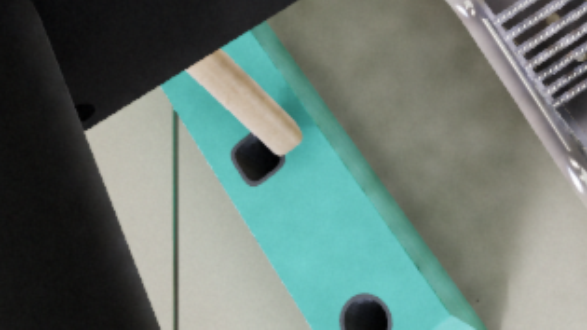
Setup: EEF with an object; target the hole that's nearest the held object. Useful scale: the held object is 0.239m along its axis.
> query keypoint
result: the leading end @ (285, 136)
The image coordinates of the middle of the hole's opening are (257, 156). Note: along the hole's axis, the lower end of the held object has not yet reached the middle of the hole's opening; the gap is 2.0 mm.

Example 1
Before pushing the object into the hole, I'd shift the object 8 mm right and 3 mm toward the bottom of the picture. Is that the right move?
Not yet. That move goes the wrong way. Swing the object's back end 4° right and 9° toward the bottom of the picture, pivoting on its leading end. Shift the object 8 mm left and 3 mm toward the bottom of the picture. Then push it straight in.
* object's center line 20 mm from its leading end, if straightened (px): (254, 115)
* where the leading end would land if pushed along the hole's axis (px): (287, 138)
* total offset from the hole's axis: 9 mm
